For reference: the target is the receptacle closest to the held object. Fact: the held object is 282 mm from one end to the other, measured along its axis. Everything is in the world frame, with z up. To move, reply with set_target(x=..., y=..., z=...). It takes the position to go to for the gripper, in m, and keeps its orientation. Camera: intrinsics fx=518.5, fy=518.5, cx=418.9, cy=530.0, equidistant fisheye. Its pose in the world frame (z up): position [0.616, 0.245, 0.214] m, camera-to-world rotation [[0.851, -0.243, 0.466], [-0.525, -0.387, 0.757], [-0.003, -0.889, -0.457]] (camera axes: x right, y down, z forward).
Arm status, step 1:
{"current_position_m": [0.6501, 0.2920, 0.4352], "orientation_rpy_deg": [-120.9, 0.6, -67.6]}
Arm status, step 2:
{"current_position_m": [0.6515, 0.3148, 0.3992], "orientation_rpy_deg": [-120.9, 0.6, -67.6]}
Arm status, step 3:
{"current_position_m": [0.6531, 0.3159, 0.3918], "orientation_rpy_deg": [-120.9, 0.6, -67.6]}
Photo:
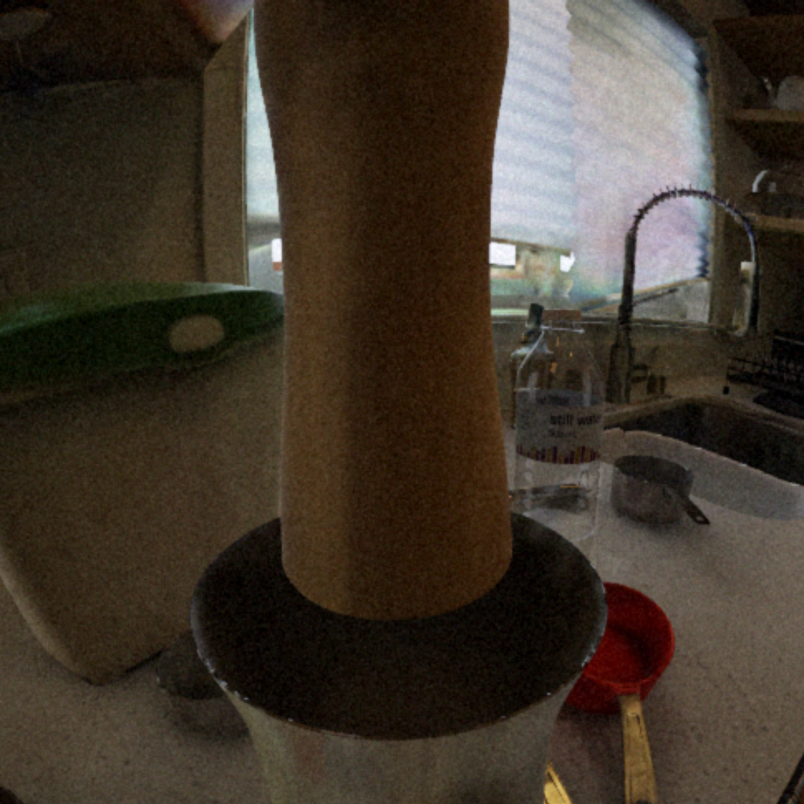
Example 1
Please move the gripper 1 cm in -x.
set_target(x=0.6431, y=0.3159, z=0.3918)
